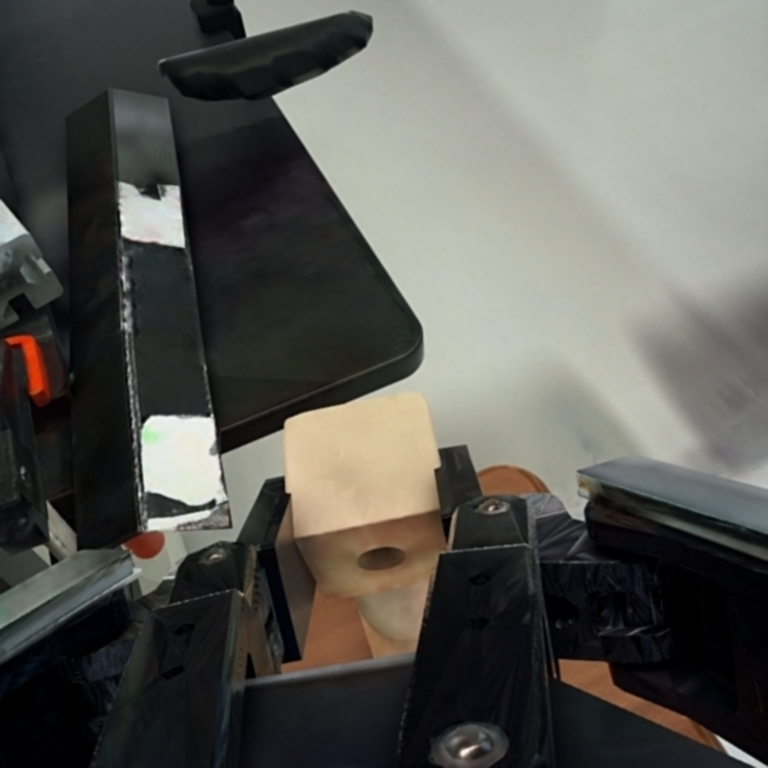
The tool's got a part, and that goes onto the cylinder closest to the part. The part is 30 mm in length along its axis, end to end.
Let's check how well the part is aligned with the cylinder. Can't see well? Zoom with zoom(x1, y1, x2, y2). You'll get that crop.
zoom(260, 440, 550, 730)
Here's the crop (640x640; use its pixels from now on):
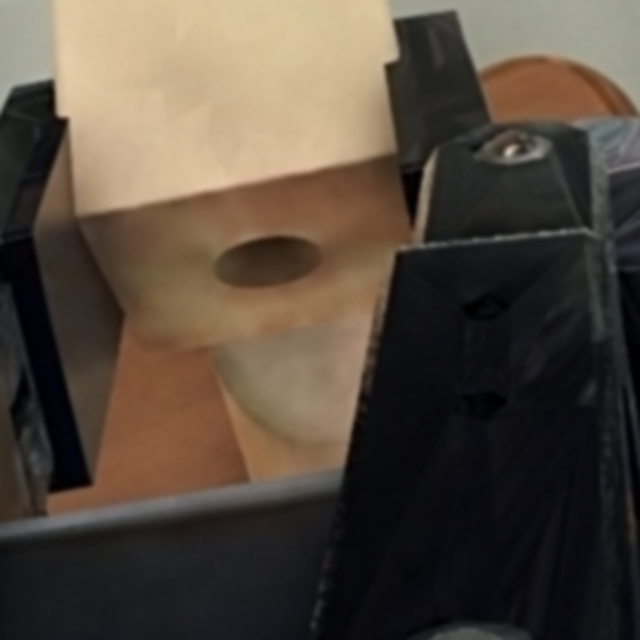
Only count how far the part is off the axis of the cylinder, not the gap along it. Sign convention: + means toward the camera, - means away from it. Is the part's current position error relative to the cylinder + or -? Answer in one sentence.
The error is -.
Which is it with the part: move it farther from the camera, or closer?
Move it closer to the camera, 3 mm.
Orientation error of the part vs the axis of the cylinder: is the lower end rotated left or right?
right
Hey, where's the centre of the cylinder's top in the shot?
[337, 313]
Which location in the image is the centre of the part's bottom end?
[275, 199]
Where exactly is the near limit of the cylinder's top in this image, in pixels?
[360, 445]
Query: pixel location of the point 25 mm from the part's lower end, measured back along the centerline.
[230, 71]
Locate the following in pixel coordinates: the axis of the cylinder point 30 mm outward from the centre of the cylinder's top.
[319, 188]
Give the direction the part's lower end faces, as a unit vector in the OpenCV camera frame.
[0.16, 0.60, 0.78]
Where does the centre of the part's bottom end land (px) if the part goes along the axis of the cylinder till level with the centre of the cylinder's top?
[293, 294]
